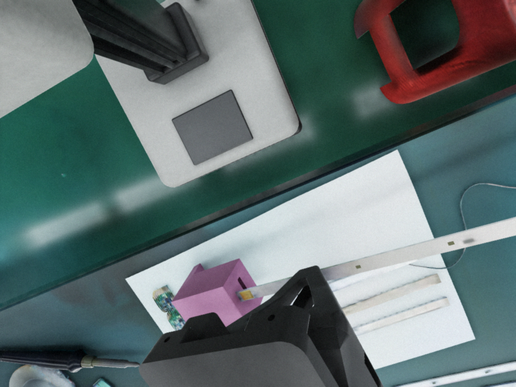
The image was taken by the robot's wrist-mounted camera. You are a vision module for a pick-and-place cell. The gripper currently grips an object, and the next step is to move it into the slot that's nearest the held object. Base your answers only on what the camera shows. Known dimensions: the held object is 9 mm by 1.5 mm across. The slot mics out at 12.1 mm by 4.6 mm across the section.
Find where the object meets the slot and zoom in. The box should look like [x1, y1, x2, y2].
[200, 240, 300, 340]
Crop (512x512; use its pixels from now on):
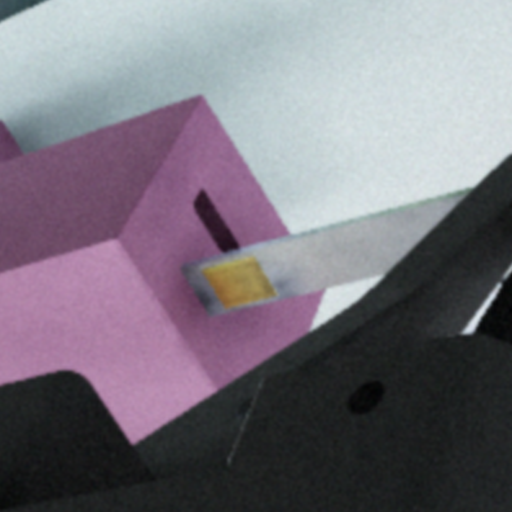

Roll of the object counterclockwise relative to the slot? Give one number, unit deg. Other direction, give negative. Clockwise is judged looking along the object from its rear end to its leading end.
-1

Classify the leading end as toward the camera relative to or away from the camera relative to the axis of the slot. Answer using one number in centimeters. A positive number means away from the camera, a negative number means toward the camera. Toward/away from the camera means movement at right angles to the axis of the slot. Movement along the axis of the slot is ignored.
-0.94

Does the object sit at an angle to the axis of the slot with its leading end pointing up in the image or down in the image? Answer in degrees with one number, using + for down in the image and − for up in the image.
-1
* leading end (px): (196, 290)
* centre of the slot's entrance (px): (216, 226)
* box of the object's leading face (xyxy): [179, 263, 213, 316]
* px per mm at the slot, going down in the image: 6.7
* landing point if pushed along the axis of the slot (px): (194, 290)
